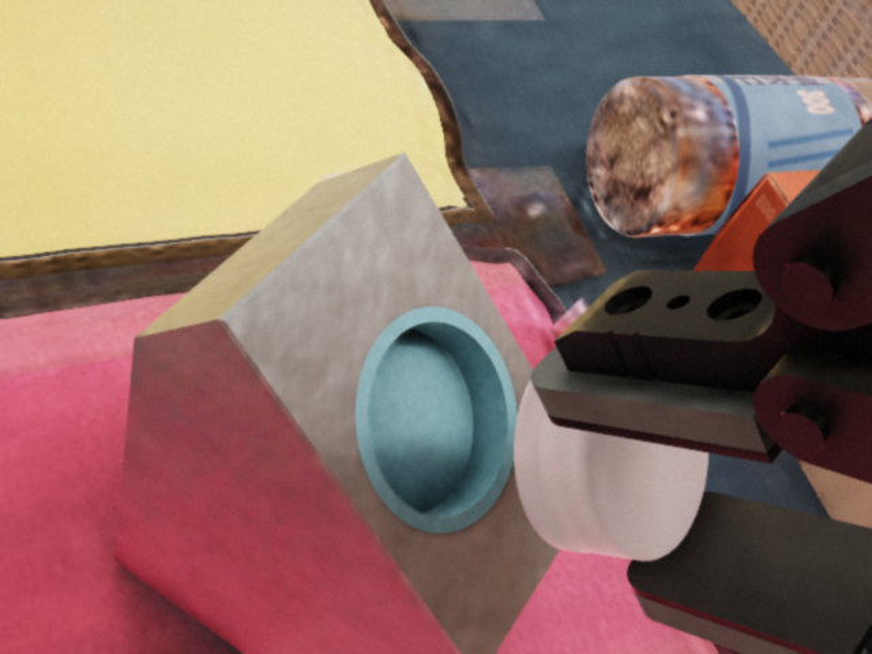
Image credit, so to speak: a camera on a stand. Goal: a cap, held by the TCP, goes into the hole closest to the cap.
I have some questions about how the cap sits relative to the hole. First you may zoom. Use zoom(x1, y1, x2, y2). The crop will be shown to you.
zoom(320, 214, 760, 654)
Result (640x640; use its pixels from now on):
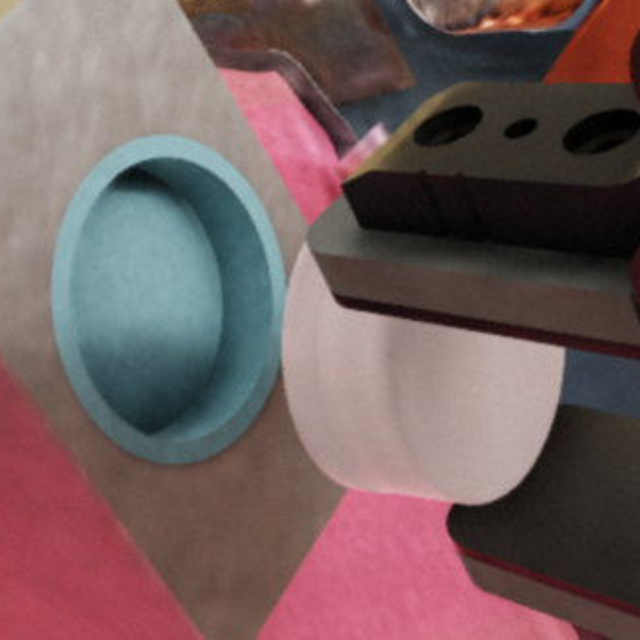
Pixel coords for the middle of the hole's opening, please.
x=177, y=297
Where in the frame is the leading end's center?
x=372, y=336
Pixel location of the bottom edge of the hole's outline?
x=186, y=440
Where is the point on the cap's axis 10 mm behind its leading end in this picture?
x=453, y=342
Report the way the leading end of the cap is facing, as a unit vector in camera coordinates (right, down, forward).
[-0.74, 0.02, 0.67]
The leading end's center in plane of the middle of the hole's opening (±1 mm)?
No
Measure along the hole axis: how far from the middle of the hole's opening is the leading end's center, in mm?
27 mm
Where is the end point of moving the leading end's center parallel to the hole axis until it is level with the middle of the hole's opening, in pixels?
x=198, y=344
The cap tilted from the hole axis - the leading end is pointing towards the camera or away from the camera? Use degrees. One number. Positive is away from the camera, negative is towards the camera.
-4
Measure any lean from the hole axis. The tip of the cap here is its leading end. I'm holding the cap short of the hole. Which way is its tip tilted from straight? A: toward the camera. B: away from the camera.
A
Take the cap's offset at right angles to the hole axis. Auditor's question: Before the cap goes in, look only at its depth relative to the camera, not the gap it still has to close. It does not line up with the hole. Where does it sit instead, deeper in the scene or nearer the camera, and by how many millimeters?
Deeper in the scene, 3 mm
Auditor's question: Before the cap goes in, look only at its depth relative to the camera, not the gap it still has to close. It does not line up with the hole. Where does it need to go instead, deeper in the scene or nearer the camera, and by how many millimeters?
Nearer the camera, 3 mm
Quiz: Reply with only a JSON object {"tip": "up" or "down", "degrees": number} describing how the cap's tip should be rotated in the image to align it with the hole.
{"tip": "down", "degrees": 5}
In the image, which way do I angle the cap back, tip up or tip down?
Tip down
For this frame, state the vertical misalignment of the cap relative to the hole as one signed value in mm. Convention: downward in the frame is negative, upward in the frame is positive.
-6 mm
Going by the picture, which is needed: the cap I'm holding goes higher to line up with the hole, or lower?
higher
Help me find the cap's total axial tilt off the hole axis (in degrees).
7°
